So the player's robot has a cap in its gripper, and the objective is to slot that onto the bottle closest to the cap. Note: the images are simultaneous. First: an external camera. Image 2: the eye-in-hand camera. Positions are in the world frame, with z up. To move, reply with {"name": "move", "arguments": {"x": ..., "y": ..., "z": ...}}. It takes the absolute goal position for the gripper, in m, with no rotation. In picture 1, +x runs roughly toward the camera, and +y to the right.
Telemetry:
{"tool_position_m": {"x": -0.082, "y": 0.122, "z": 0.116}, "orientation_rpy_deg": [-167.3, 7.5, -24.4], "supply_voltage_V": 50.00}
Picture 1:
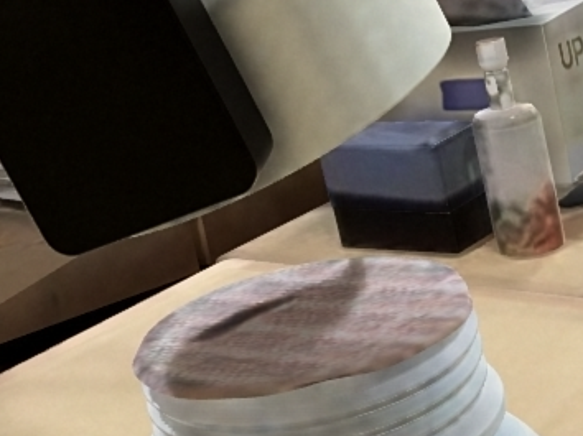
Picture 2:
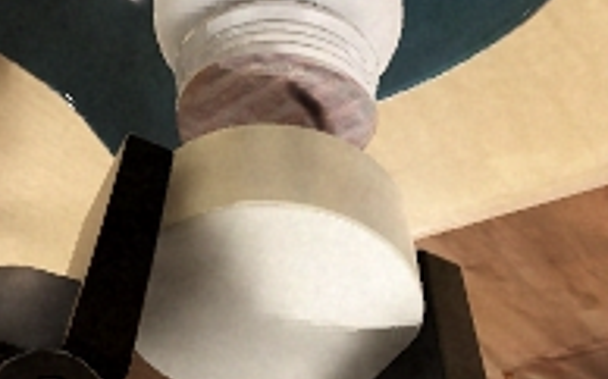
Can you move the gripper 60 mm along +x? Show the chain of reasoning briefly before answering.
Now at {"x": -0.082, "y": 0.122, "z": 0.116}
Move by {"x": 0.060, "y": 0.000, "z": 0.000}
x: -0.082 + 0.060 = -0.022
y: 0.122 + 0.000 = 0.122
z: 0.116 + 0.000 = 0.116
=> {"name": "move", "arguments": {"x": -0.022, "y": 0.122, "z": 0.116}}
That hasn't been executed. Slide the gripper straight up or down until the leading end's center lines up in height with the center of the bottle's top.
{"name": "move", "arguments": {"x": -0.082, "y": 0.122, "z": 0.094}}
